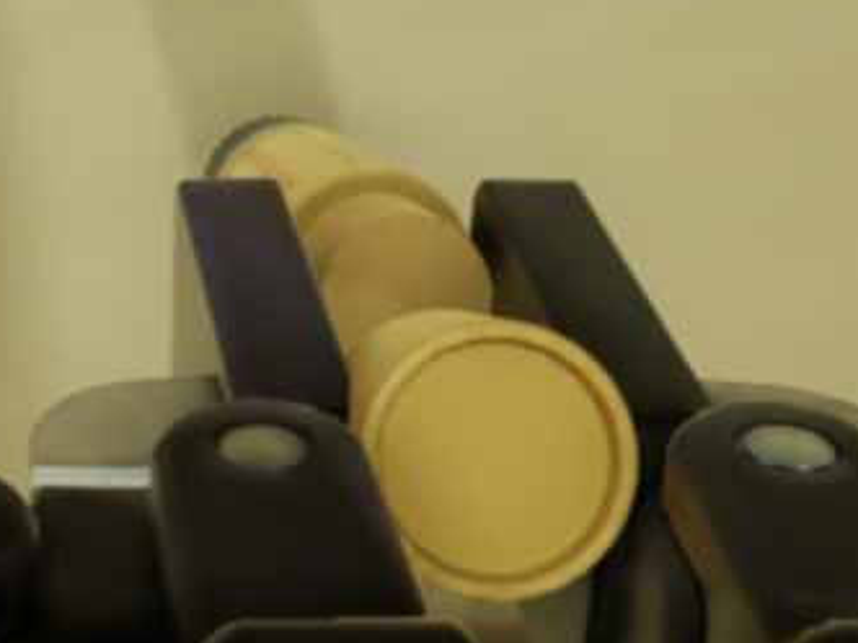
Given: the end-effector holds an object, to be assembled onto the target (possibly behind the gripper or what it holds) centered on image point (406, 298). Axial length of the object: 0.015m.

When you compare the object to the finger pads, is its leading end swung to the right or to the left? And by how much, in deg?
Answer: 0 degrees

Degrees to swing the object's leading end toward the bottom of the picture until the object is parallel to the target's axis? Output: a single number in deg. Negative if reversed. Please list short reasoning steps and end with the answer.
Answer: Leading end at (442, 435)
10 mm back along its center line: (478, 451)
If it were straight, that would be at (477, 473)
The difference has a component of 21.2 px toward the top of the picture
At about 17.42 px/mm, that's 21.2 / 17.42 = 1.2 mm
Its tail end leans asin(1.2 / 10) = 7° that way, so its leading end points toward the bottom of the picture
Answer: -7

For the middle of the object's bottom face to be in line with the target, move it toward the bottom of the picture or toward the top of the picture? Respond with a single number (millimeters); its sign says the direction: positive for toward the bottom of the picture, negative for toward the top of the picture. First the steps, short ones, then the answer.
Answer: Leading end at (442, 435), target at (406, 298)
Gap along the axis ≈ 16.9 mm
Pushed straight on, it lands at (391, 382)
Its miss has a component of 84.0 px toward the bottom of the picture
Scale that way ≈ 14.57 px/mm
Offset = 84.0 / 14.57 = 5.8 mm
Answer: -5.8

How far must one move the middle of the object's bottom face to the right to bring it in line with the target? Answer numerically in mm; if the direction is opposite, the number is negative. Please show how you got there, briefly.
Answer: Leading end at (442, 435), target at (406, 298)
Gap along the axis ≈ 16.9 mm
Pushed straight on, it lands at (391, 382)
Its miss has a component of 14.0 px to the left
Scale that way ≈ 14.72 px/mm
Offset = 14.0 / 14.72 = 1.0 mm
Answer: 1.0

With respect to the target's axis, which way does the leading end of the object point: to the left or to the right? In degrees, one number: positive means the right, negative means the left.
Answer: 0

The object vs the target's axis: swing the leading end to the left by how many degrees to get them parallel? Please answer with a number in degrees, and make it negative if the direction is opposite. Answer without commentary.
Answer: 0

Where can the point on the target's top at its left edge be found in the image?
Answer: (321, 298)

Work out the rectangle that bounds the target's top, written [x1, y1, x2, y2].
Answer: [321, 213, 491, 382]

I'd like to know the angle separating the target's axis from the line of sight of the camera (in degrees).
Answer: 14 degrees

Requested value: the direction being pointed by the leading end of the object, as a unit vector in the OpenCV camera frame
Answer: [-0.01, 0.05, 1.00]

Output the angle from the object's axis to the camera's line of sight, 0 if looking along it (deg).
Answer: 13 degrees
